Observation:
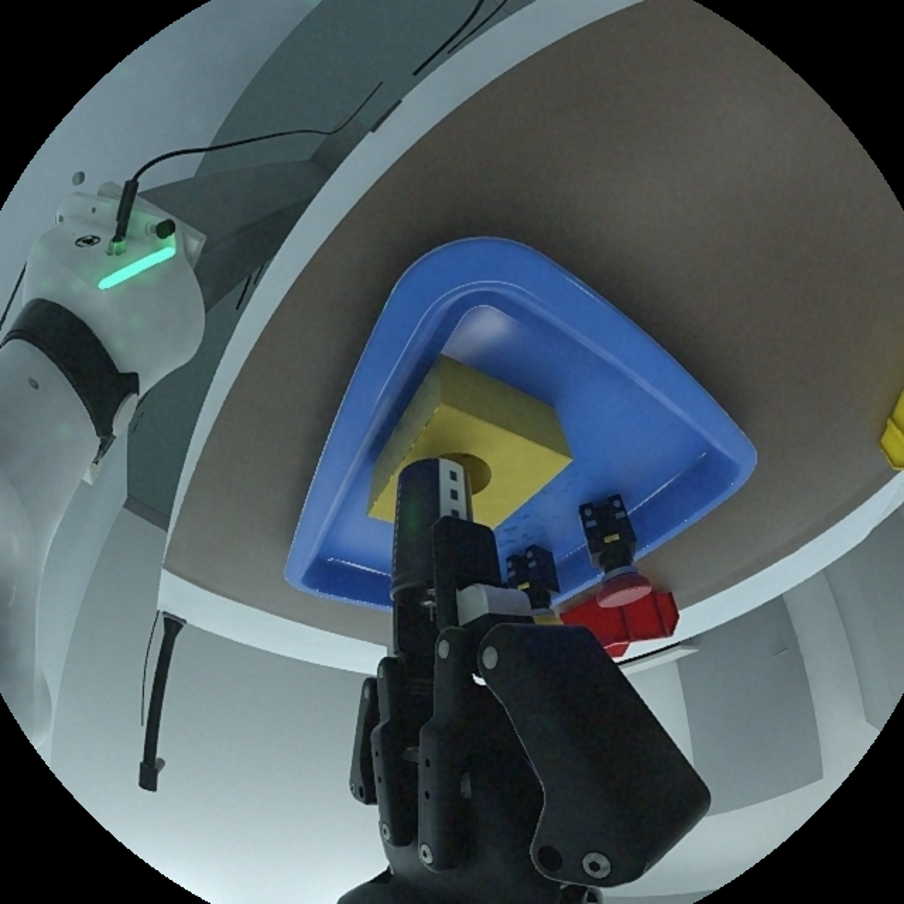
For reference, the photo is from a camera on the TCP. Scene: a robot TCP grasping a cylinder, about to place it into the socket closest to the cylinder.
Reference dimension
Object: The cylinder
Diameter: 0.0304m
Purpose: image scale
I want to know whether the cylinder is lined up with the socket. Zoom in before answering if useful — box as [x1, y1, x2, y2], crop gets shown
[290, 360, 580, 650]
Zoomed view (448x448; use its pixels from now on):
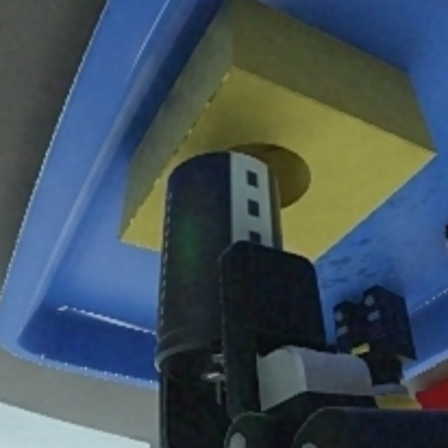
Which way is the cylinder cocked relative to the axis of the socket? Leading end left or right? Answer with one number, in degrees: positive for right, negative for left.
0
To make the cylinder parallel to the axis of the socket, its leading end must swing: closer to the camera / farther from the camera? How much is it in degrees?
0 degrees
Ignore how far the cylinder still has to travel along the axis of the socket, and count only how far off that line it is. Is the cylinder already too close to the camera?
Yes
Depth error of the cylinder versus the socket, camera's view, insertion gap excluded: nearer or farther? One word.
nearer
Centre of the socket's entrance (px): (255, 181)
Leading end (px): (222, 186)
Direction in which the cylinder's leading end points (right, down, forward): [-0.03, -0.72, 0.69]
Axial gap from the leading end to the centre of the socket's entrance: 12.3 mm
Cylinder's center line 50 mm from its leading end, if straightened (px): (221, 362)
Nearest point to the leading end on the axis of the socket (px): (257, 213)
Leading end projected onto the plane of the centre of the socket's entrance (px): (222, 153)
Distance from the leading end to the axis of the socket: 16.1 mm
